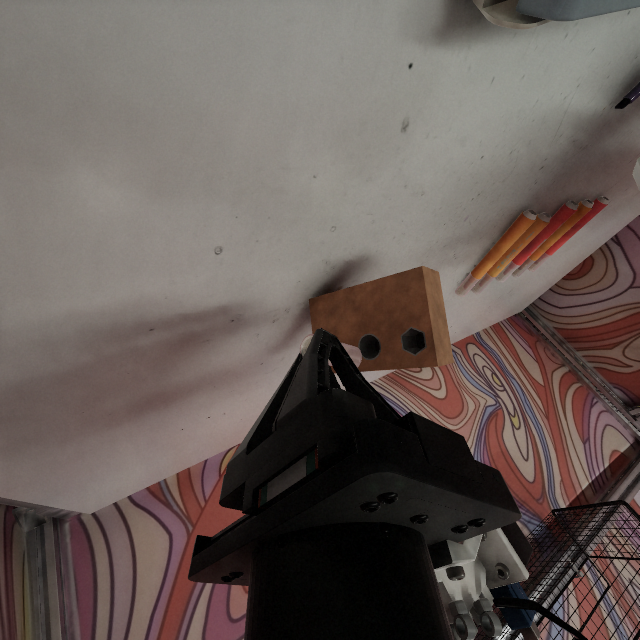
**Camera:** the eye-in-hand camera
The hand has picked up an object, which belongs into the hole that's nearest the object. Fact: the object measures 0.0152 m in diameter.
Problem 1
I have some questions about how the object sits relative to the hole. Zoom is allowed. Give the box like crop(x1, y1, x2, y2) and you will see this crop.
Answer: crop(320, 310, 420, 410)
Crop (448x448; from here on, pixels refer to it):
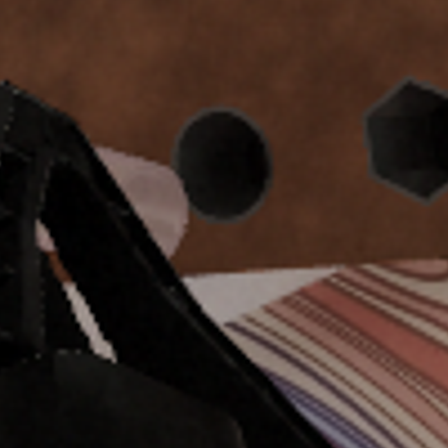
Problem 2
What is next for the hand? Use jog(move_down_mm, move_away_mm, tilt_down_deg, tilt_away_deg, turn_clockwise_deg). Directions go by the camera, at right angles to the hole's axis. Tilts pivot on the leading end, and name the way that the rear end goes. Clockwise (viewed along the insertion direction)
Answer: jog(-6.4, 6.4, 15, -6, 0)
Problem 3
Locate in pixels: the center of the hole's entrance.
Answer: (220, 165)
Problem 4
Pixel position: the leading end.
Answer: (146, 216)
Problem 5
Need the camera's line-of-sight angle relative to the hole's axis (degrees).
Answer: 32
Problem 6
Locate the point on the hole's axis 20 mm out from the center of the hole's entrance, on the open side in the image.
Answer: (148, 171)
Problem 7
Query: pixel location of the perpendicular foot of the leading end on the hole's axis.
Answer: (104, 175)
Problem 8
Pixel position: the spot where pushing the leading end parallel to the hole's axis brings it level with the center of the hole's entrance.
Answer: (260, 202)
